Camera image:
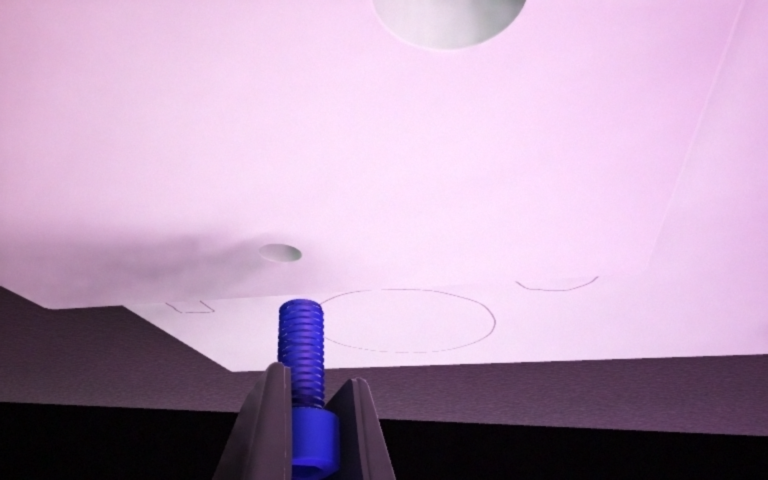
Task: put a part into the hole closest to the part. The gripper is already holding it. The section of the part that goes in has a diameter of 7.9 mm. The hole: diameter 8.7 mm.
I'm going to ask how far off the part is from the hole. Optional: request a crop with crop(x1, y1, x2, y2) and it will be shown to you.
crop(140, 70, 550, 480)
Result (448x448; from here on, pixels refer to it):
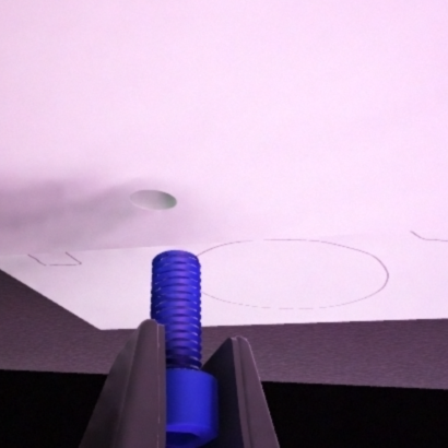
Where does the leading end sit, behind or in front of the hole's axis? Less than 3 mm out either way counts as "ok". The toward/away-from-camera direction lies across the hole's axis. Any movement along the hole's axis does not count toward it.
in front
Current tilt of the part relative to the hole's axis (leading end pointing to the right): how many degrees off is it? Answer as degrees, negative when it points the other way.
-4
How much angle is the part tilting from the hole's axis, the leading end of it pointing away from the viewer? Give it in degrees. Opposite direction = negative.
9
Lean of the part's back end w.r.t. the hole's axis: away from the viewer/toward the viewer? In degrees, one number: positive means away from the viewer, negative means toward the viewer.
-9
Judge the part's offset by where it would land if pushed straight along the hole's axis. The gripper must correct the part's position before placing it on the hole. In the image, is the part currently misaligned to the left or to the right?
To the right
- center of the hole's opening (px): [153, 200]
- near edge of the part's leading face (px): [178, 249]
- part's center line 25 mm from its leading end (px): [174, 418]
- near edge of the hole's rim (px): [153, 190]
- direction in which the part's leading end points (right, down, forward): [-0.07, -0.81, 0.59]
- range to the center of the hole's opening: 12.9 cm
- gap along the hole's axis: 17 mm
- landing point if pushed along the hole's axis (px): [185, 169]
